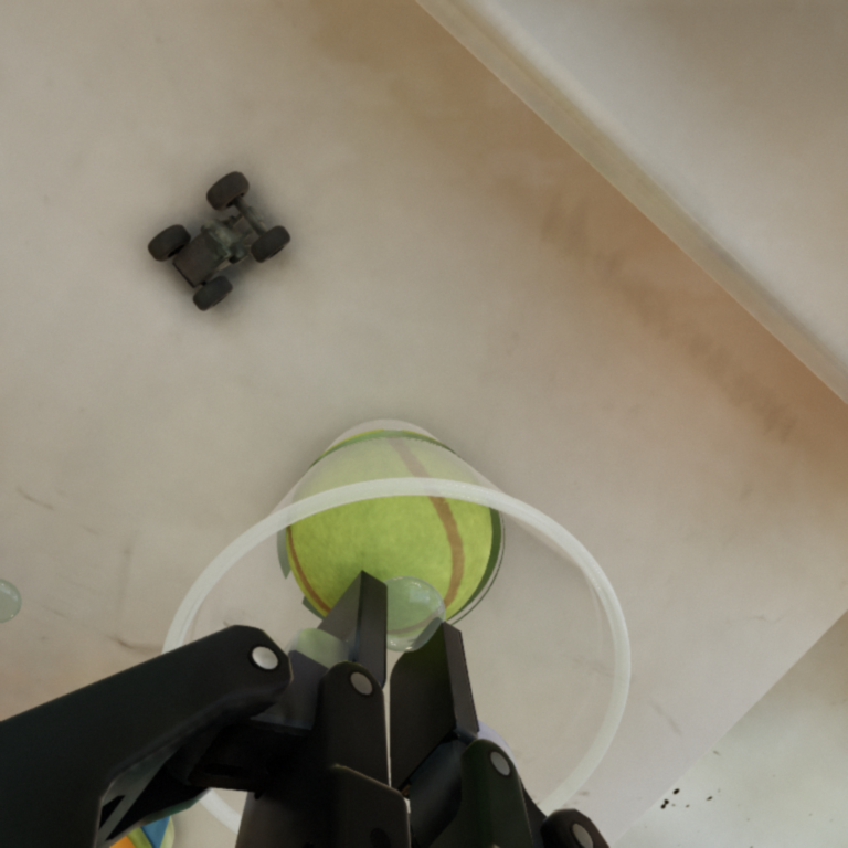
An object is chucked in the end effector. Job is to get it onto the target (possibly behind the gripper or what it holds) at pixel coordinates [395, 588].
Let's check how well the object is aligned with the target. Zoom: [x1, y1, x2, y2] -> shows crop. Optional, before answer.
[340, 510, 490, 660]
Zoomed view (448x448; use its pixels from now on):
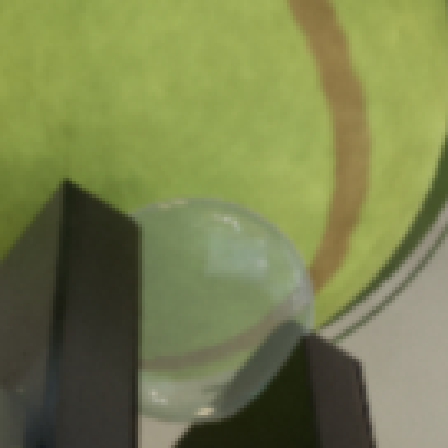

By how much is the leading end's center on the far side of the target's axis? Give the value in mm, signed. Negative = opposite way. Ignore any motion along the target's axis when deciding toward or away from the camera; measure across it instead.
2

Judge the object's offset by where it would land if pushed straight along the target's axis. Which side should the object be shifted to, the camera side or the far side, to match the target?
The camera side, 2 mm.

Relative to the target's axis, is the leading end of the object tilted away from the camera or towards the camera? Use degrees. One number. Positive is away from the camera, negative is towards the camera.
2

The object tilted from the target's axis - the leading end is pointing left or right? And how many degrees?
2 deg right

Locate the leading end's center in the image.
(190, 290)

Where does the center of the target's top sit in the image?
(164, 232)

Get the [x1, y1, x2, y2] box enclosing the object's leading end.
[75, 188, 304, 389]

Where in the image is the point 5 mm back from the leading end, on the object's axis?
(192, 325)

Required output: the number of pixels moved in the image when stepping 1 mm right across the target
11.3

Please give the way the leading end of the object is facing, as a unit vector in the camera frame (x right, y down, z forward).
[-0.06, -0.27, 0.96]

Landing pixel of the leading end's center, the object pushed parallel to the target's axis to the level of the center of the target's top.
(186, 251)
